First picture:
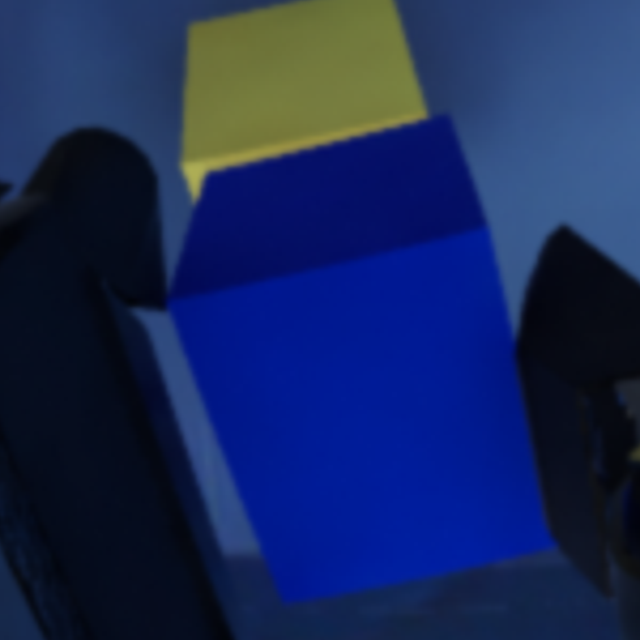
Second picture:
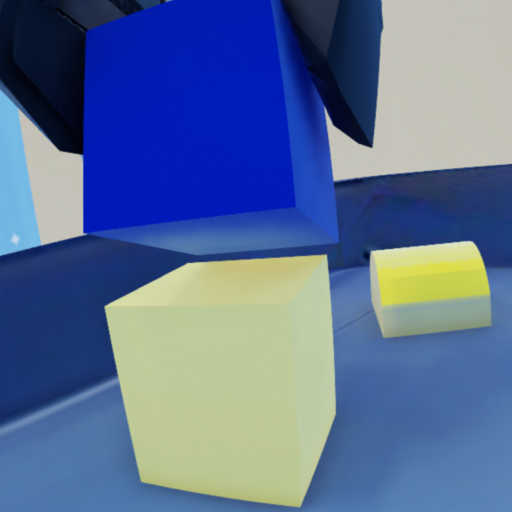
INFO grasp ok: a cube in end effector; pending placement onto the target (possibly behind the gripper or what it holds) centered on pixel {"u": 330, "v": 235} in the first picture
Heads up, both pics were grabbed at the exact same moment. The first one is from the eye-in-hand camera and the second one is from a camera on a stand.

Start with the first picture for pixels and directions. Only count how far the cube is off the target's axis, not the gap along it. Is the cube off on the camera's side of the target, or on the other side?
the other side
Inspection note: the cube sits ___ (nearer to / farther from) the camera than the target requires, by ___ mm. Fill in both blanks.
Farther from, 2.4 mm
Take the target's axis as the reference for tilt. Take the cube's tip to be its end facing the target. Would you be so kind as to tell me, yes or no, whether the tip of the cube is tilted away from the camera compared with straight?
Yes
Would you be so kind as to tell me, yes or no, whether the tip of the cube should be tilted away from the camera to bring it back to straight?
No
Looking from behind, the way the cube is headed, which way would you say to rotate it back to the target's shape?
Clockwise.
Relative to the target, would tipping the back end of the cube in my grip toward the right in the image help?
Yes
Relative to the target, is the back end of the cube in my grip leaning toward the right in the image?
No
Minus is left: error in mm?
3.3 mm
